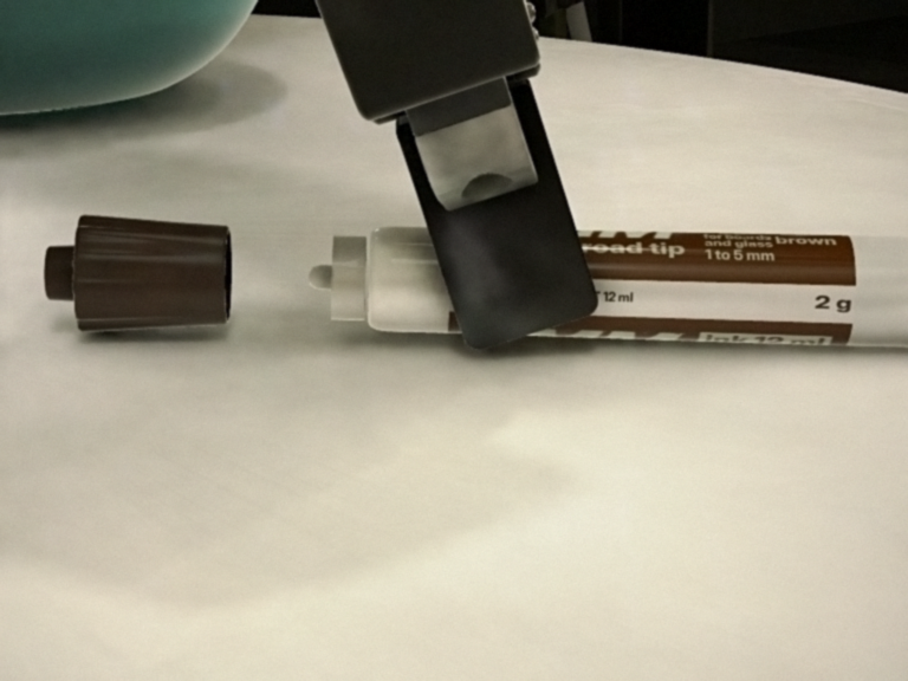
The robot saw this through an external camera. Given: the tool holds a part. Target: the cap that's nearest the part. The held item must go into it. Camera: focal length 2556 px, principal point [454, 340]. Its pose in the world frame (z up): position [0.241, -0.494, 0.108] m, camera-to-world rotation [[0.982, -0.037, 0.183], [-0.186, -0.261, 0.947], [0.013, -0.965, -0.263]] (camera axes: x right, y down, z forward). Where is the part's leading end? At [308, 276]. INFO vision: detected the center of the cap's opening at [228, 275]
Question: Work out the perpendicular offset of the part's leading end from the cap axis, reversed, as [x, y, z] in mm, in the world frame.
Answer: [0.0, 0.0, 0.0]
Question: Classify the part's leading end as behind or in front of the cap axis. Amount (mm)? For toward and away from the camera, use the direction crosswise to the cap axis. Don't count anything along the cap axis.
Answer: Hard to tell from this view: probably between 2.0 mm in front and 10.0 mm behind. I'd look again from closer, or from another side.
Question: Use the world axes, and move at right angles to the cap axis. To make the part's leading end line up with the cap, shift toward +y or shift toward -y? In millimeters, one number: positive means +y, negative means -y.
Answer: 0.0
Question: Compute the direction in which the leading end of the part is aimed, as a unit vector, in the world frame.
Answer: [-0.99, 0.16, 0.02]
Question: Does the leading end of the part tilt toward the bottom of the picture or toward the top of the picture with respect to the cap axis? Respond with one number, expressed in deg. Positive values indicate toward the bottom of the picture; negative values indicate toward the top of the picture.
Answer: -1
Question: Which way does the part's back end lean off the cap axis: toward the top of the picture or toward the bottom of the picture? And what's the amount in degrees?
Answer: 1 deg down
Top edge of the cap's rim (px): [228, 229]
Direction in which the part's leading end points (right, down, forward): [-1.00, -0.02, -0.03]
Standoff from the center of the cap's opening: 12.7 mm
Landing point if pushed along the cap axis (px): [228, 275]
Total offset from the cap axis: 0.0 mm
